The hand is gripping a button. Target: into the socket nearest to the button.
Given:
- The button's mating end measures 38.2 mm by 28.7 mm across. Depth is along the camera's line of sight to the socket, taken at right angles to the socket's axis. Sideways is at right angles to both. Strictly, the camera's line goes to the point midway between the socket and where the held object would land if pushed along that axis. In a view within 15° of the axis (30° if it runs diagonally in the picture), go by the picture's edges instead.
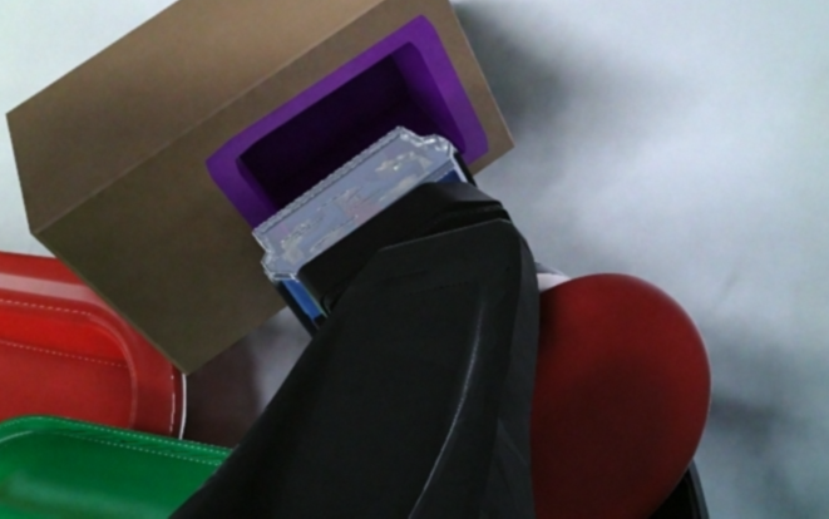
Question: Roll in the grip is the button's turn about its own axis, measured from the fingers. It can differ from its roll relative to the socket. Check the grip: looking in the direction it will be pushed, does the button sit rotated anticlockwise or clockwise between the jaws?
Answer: It sits rotated clockwise between the jaws.
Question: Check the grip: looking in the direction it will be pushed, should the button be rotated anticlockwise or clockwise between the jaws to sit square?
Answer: It should be rotated anticlockwise between the jaws.
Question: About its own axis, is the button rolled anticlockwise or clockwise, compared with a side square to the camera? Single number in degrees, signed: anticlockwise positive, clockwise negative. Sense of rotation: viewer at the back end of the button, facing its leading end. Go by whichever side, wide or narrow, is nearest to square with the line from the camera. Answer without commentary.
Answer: -14
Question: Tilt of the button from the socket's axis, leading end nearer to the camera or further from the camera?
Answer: further
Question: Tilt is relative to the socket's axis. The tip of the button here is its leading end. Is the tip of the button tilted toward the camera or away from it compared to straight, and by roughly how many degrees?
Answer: Away from the camera, 12°
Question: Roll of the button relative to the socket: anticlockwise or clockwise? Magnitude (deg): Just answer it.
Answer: clockwise, 2°
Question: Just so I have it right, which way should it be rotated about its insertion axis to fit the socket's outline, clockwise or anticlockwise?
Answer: Anticlockwise
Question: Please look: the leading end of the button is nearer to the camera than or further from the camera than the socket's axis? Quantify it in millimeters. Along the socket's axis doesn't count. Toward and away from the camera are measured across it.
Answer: further, 8.8 mm
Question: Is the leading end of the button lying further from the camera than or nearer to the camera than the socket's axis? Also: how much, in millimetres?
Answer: further, 8.8 mm
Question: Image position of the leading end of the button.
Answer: (364, 234)
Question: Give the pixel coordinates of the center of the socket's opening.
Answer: (357, 154)
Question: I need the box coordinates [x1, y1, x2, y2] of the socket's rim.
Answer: [228, 35, 469, 262]
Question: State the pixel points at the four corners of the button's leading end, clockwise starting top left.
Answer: (250, 231), (400, 124), (465, 237), (329, 340)
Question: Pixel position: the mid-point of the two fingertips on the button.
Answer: (547, 355)
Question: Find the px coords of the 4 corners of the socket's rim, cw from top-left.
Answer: (228, 160), (411, 35), (469, 149), (308, 262)
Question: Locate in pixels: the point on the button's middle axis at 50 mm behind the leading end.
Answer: (495, 351)
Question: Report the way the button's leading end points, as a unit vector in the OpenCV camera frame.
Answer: [-0.43, -0.31, 0.85]
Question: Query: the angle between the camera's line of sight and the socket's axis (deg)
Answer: 37°
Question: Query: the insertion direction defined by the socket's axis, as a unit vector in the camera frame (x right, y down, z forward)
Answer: [-0.44, -0.52, 0.73]
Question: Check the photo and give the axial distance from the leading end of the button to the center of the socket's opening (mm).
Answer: 9.3 mm
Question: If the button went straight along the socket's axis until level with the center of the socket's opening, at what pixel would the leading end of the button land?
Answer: (345, 209)
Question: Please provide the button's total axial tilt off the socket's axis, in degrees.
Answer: 14°
